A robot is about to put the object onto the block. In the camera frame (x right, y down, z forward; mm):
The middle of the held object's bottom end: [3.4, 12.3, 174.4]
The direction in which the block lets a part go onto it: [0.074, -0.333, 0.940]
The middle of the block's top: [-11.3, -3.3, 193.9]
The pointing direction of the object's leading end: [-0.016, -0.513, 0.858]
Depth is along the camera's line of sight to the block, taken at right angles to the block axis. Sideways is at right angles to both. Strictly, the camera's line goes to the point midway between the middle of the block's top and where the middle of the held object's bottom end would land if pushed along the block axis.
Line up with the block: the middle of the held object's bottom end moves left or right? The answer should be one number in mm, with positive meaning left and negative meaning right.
18.0
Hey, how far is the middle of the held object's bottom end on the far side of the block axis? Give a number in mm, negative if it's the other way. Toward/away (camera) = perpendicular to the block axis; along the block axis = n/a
3.9
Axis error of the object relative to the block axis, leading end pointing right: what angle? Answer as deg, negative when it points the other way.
-8
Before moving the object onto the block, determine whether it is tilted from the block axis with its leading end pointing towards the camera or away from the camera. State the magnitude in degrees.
10° towards
